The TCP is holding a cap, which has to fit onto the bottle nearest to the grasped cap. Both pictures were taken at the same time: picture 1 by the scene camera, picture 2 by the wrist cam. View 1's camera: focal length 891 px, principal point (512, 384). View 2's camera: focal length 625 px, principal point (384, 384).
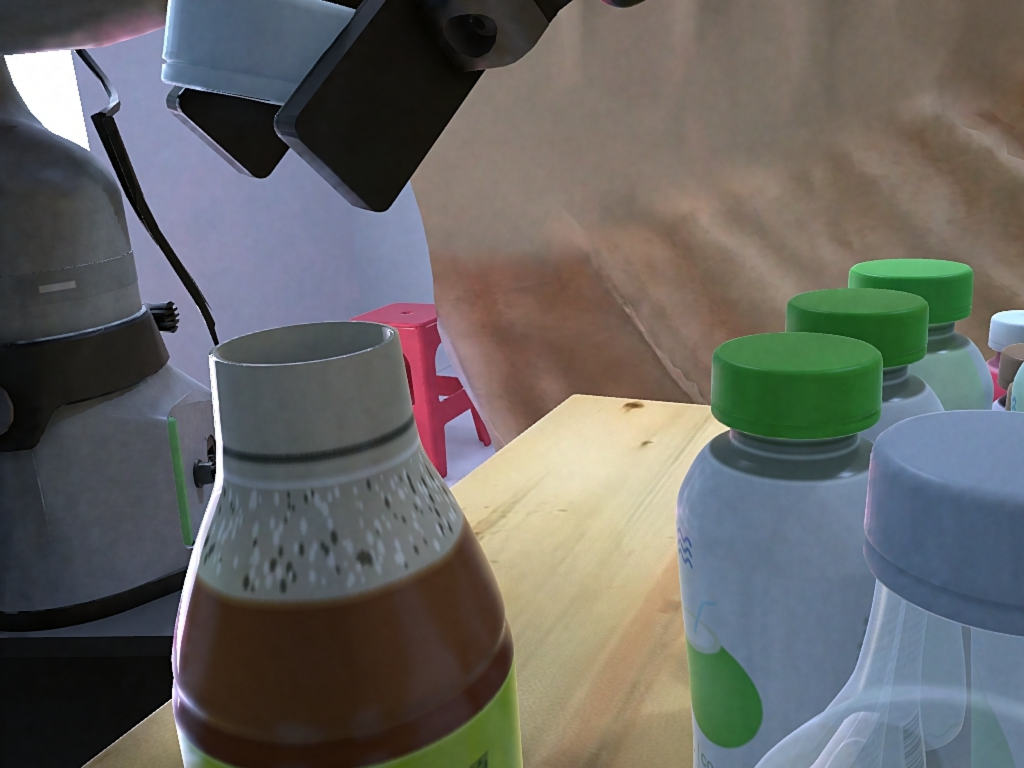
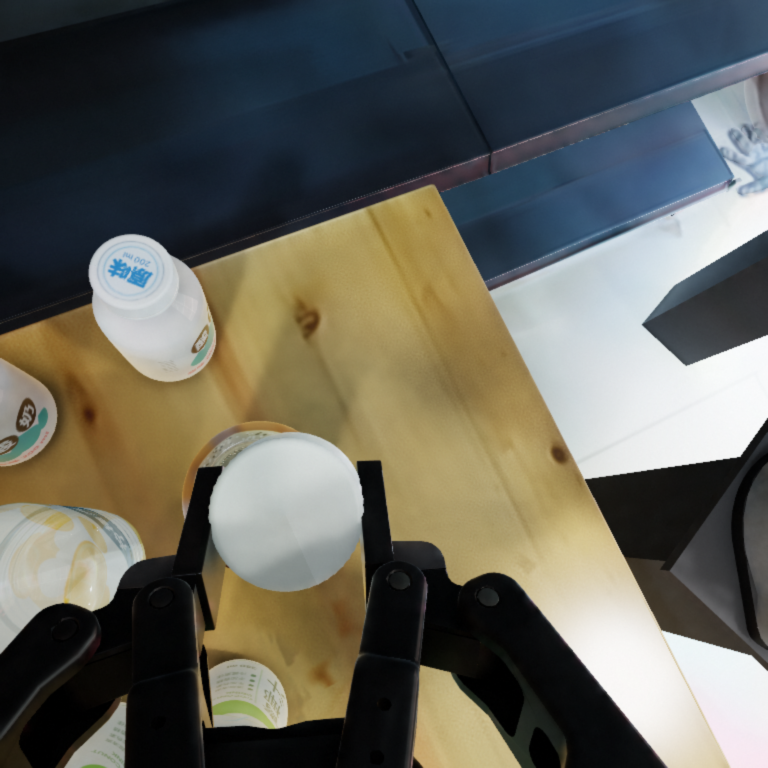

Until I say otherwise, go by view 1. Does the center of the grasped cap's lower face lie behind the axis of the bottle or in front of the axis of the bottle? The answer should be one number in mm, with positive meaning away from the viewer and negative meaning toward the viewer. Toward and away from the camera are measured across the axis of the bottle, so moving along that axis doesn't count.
13.2
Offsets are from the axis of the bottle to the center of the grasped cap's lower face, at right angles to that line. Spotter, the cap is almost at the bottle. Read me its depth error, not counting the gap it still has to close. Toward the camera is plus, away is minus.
-13.2 mm
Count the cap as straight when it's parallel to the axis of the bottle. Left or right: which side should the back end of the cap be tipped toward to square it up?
Left
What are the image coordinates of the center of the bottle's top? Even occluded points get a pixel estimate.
(305, 341)
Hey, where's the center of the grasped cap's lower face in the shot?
(281, 104)
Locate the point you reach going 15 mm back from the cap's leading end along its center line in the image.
(290, 12)
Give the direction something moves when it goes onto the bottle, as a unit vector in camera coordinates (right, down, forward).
[0.06, 0.96, 0.28]
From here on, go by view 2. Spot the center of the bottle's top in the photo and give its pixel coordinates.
(254, 487)
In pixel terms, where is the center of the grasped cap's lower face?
(292, 503)
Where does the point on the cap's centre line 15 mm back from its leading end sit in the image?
(286, 514)
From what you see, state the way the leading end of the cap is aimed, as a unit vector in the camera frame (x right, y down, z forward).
[-0.05, 0.01, 1.00]
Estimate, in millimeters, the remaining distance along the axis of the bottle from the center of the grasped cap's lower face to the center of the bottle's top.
39.4 mm
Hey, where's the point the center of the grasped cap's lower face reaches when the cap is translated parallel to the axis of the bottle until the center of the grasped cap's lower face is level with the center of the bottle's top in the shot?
(289, 507)
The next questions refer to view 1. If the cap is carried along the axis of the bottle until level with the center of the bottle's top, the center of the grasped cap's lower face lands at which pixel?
(310, 325)
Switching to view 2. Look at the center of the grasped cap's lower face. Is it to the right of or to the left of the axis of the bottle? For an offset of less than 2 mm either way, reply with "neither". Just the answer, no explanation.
right
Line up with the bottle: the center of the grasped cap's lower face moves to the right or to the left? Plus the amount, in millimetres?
left, 11.5 mm
